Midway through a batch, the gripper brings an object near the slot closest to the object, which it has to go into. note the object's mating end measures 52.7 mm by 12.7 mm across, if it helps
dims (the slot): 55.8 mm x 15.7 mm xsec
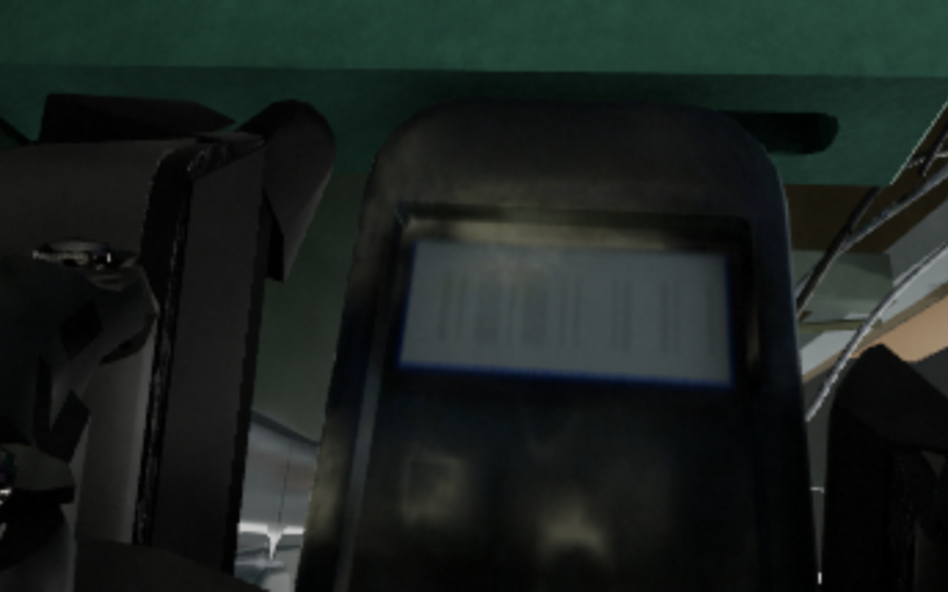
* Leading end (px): (576, 109)
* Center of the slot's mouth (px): (636, 132)
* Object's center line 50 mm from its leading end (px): (555, 544)
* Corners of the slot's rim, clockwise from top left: (435, 105), (846, 113), (825, 156), (450, 148)
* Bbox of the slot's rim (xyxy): [435, 105, 846, 156]
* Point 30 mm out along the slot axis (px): (639, 356)

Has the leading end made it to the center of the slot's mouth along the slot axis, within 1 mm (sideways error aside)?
Yes
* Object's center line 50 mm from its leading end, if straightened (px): (566, 545)
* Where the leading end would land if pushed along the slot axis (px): (576, 104)

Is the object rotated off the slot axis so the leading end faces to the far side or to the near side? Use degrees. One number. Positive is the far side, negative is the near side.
1

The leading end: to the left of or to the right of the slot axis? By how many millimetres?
Left, 8.3 mm

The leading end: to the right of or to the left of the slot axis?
Left

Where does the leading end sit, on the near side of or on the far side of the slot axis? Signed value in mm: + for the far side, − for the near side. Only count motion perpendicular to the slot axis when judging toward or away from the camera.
-9.2

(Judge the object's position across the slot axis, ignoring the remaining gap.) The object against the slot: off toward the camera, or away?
toward the camera

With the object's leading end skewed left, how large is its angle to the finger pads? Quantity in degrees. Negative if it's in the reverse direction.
1
